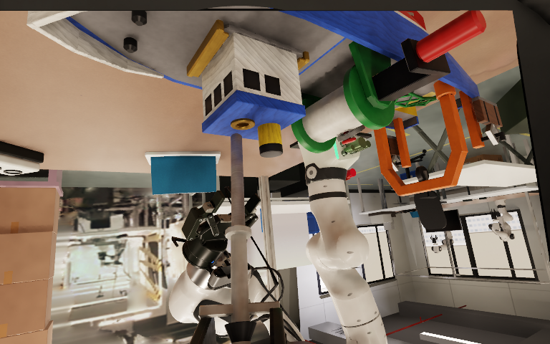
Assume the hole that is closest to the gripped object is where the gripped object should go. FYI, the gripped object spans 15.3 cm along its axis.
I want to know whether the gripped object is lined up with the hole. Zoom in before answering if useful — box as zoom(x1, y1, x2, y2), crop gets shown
zoom(200, 90, 300, 190)
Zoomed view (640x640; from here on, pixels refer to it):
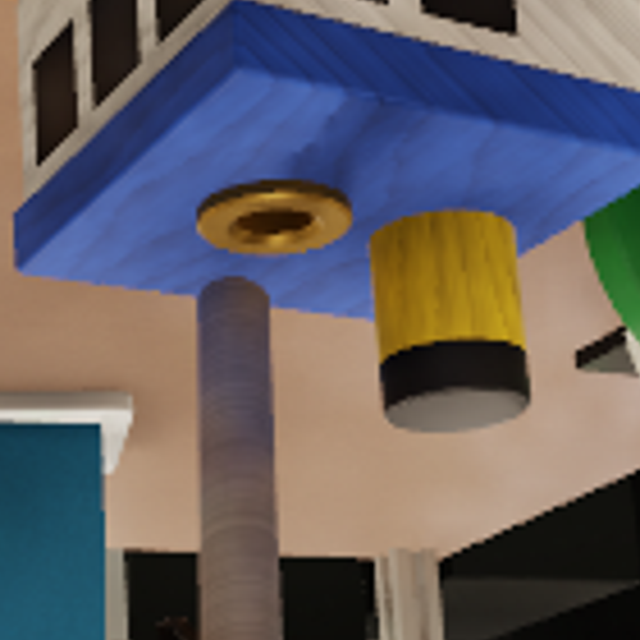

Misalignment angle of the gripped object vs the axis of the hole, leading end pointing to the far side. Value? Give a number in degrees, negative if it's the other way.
21

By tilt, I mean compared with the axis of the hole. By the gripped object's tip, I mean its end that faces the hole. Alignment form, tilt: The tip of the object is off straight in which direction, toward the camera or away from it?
The tip is off straight by 21° away from the camera.

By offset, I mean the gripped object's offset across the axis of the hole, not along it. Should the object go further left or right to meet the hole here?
right

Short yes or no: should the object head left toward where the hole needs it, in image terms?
No

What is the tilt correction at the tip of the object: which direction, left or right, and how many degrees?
Left, 2°

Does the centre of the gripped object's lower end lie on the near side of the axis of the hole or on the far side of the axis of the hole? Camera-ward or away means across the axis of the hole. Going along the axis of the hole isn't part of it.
far side

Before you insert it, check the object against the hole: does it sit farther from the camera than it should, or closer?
Farther
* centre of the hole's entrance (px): [275, 227]
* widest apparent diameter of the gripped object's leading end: 67 px
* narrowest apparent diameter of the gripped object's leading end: 44 px
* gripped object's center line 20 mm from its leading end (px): [236, 433]
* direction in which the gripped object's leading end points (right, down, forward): [-0.09, -0.83, 0.56]
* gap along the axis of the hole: 5 mm
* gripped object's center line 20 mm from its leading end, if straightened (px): [244, 463]
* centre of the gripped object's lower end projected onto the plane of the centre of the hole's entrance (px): [230, 250]
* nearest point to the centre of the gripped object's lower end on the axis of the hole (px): [278, 267]
